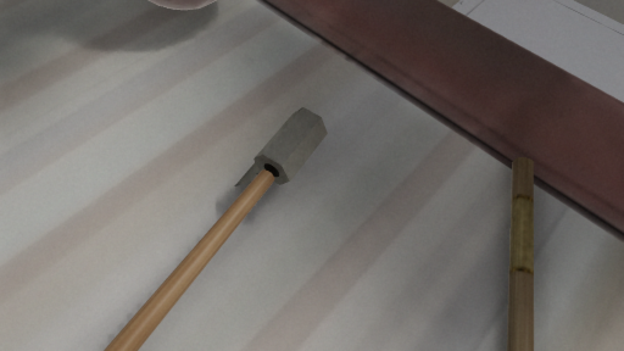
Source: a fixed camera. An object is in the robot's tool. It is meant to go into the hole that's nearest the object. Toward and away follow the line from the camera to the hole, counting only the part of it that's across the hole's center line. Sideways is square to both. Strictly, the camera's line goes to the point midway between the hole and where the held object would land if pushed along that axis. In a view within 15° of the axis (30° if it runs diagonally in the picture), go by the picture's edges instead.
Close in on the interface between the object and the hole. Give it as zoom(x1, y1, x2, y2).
zoom(200, 120, 330, 250)
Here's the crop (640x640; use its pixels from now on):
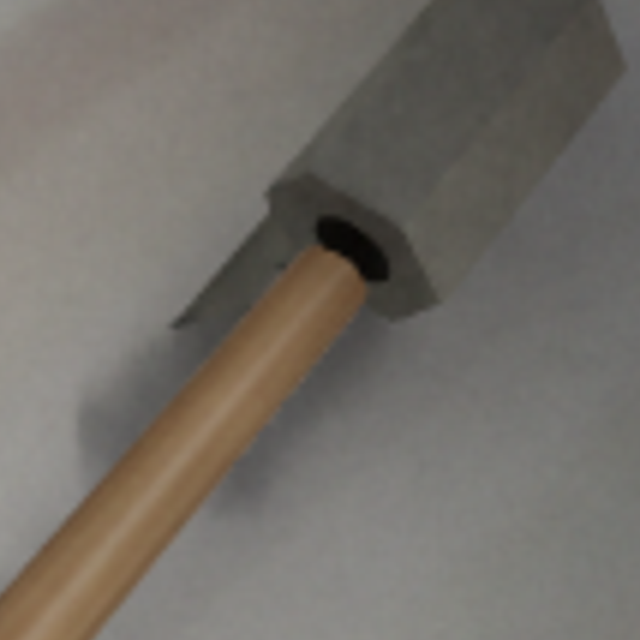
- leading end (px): [337, 272]
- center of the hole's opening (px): [352, 249]
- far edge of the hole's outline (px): [339, 265]
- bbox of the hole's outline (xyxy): [314, 216, 390, 282]
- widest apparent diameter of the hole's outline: 94 px
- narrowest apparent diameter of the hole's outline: 41 px
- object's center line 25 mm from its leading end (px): [116, 535]
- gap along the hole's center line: 1.4 mm
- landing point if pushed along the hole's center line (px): [348, 258]
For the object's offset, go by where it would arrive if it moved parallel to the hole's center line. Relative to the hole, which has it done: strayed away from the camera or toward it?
away
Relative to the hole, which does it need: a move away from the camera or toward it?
toward
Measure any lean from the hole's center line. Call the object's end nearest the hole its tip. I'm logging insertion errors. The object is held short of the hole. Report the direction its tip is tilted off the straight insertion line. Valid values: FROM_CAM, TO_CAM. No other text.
FROM_CAM
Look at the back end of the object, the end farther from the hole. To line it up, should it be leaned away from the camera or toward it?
Away
